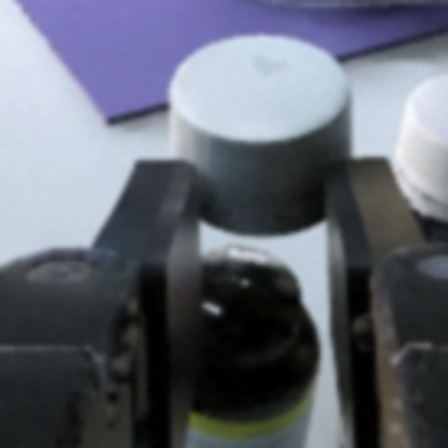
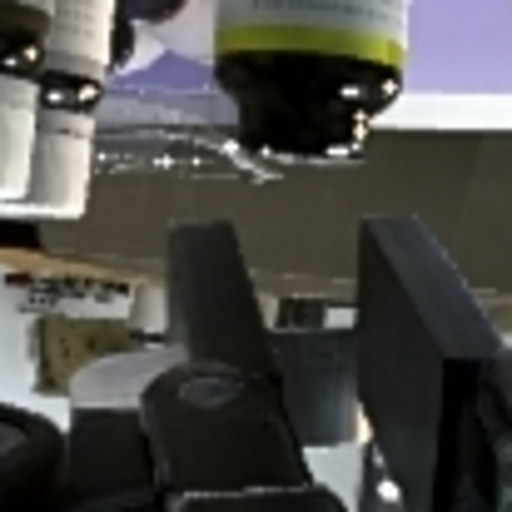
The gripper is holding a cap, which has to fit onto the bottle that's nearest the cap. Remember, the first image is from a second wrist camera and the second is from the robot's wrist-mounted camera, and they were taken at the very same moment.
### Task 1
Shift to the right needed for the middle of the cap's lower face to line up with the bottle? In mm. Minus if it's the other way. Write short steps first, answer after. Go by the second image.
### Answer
Leading end at (282, 328), bottle at (300, 157)
Gap along the axis ≈ 21.0 mm
Pushed straight on, it lands at (297, 155)
Its miss has a component of 3.3 px to the left
Scale that way ≈ 8.22 px/mm
Offset = 3.3 / 8.22 = 0.4 mm
=> 0.4

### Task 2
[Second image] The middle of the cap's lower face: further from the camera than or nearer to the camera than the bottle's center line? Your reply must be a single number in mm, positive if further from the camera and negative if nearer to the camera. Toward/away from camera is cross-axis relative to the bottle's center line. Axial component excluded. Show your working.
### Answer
The second image: leading end at (282, 328), bottle at (300, 157)
The first image: leading end at (262, 175), bottle at (241, 289)
Let g be the gap along the axis, d the offset away from the second image's camera, and s the offset to the right in the second image
s ≈ -0.4 mm
In the second image it looks 20.7 mm out along the axis: 0.99 g + 0.1 d = 20.7
In the first image it looks 13.5 mm out along the axis: 0.7 g + 0.69 d - 0.17 s = 13.5
Solving: g = 21.1 mm, d = -1.9 mm
=> -1.9

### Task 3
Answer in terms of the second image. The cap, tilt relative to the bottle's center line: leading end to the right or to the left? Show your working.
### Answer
Leading end at (282, 328)
10 mm back along its center line: (284, 412)
If it were straight, that would be at (273, 411)
The difference has a component of 10.4 px to the right
At about 8.31 px/mm, that's 10.4 / 8.31 = 1.3 mm
Its rear end leans asin(1.3 / 10) = 7° that way, so its leading end points to the left
=> left
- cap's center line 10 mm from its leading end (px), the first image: (260, 109)
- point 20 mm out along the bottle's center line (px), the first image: (256, 171)
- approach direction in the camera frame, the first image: [-0.07, 0.88, 0.47]
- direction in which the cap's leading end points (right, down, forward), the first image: [0.06, 0.88, 0.48]
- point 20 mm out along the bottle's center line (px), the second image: (286, 321)
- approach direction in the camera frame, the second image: [0.10, -0.99, 0.08]
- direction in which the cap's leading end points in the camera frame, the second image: [-0.02, -0.99, 0.10]
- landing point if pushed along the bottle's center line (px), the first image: (246, 300)

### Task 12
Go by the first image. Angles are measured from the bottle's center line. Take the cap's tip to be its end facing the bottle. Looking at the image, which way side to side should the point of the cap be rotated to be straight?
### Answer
Left

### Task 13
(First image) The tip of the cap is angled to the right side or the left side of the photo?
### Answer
It is angled to the right side.
